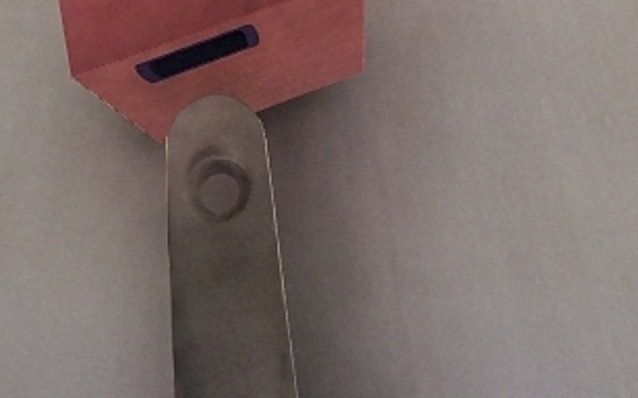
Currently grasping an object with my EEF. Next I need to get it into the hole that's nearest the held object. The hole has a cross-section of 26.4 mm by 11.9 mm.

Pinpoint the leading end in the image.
[212, 98]

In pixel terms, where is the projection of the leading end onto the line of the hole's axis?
[212, 98]

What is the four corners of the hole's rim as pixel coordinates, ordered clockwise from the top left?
[145, 64], [242, 28], [250, 45], [159, 79]

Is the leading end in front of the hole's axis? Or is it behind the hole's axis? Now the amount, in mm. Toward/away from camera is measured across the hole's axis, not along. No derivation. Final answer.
0.1 mm in front

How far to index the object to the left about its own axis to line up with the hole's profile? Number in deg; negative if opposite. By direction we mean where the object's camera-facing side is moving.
11

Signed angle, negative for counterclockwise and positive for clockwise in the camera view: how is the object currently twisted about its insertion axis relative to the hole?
11°

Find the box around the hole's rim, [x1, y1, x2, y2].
[145, 28, 250, 79]

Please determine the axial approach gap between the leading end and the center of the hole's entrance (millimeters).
12.9

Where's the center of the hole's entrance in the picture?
[199, 54]

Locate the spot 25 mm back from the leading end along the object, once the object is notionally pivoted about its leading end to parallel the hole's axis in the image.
[240, 195]

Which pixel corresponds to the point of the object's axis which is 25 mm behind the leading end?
[220, 199]
